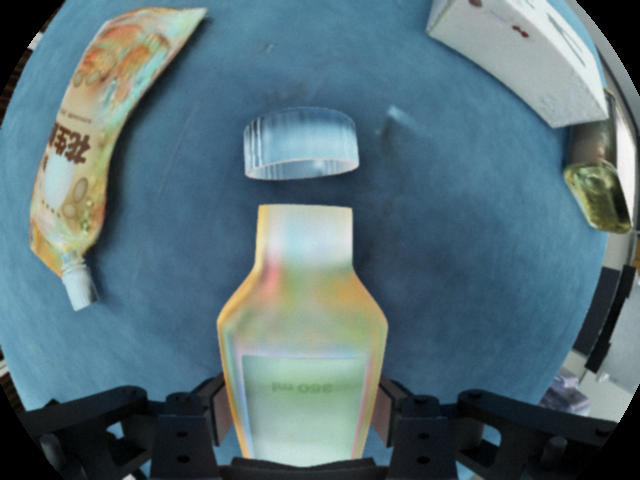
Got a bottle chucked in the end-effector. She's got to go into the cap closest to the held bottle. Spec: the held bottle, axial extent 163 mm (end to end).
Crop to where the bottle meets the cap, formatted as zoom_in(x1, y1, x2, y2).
zoom_in(130, 90, 520, 480)
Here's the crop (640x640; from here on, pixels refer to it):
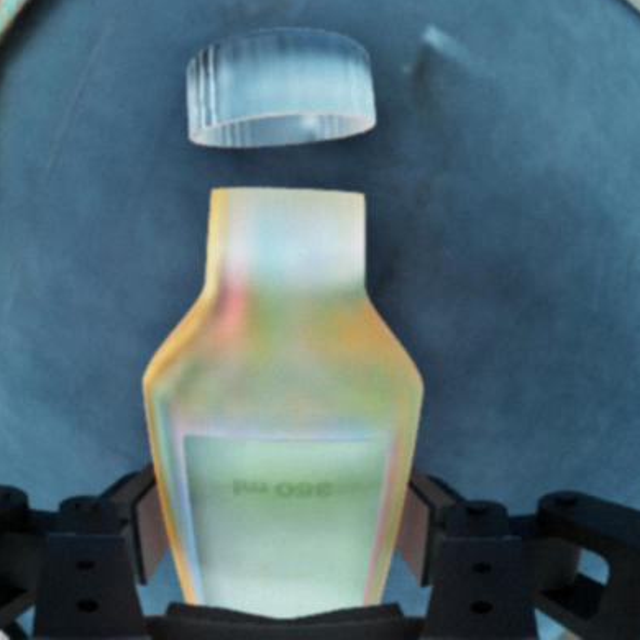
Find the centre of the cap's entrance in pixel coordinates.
(283, 132)
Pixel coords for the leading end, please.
(288, 192)
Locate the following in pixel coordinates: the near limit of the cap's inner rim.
(281, 114)
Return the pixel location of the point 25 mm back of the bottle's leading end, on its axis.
(284, 305)
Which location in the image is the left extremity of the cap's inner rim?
(198, 141)
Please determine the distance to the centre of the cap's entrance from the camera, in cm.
8.8 cm
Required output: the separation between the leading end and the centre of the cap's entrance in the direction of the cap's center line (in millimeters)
13.2
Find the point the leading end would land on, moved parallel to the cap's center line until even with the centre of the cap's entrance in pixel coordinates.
(283, 132)
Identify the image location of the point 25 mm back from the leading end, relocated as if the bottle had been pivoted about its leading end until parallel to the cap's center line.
(297, 304)
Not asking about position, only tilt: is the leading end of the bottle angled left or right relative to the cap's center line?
Right
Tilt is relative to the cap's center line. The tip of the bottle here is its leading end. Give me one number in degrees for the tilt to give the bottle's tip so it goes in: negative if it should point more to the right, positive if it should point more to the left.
+7°
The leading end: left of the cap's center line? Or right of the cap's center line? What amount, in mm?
0.0 mm
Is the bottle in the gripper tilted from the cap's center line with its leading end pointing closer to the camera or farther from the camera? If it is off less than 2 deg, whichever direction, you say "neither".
neither
